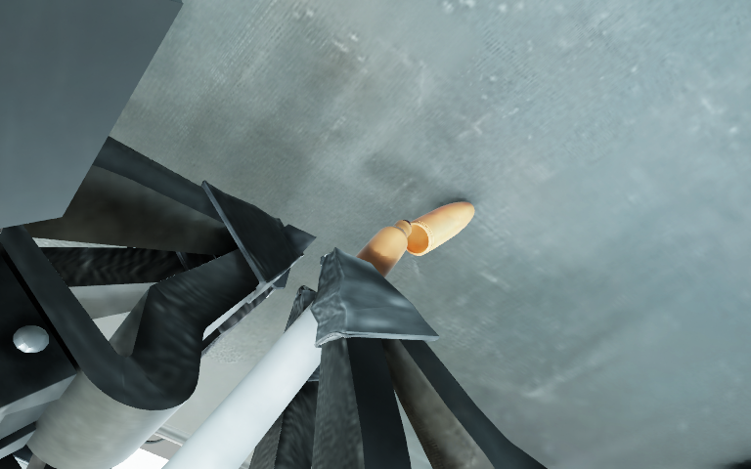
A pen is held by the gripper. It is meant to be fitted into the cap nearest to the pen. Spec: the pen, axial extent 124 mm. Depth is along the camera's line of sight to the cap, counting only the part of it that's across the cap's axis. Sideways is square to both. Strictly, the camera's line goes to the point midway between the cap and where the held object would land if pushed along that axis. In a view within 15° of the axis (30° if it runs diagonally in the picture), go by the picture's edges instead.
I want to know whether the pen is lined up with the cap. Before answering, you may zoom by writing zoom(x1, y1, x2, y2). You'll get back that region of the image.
zoom(350, 150, 480, 280)
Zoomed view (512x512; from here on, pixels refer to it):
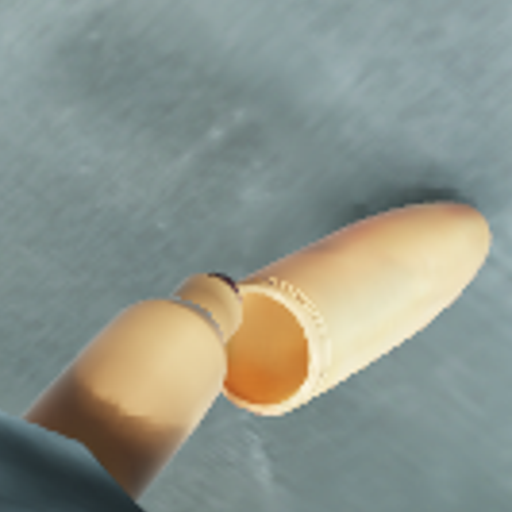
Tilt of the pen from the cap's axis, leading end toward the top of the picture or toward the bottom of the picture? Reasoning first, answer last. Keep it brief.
Leading end at [228, 281]
20 mm back along its center line: [136, 391]
If it were straight, that would be at [112, 339]
The difference has a component of 57.6 px toward the bottom of the picture
At about 12.21 px/mm, that's 57.6 / 12.21 = 4.7 mm
Its tail end leans asin(4.7 / 20) = 14° that way, so its leading end points toward the top of the picture
Answer: up
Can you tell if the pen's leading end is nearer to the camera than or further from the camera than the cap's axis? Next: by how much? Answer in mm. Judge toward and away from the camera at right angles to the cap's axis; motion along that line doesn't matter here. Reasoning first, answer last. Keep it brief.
Leading end at [228, 281], cap at [257, 349]
Gap along the axis ≈ 7.9 mm
Pushed straight in, it lands at [269, 262]
Its miss has a component of 51.8 px nearer to the camera
Scale that way ≈ 9.11 px/mm
Offset = 51.8 / 9.11 = 5.7 mm
Answer: nearer, 5.7 mm
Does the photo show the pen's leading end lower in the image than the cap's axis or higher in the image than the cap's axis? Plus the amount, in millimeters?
higher, 6.8 mm
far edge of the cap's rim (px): [213, 372]
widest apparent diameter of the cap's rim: 118 px
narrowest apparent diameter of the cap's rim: 100 px
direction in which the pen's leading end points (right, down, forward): [0.43, -0.47, 0.77]
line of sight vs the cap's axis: 32°
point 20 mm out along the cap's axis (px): [150, 410]
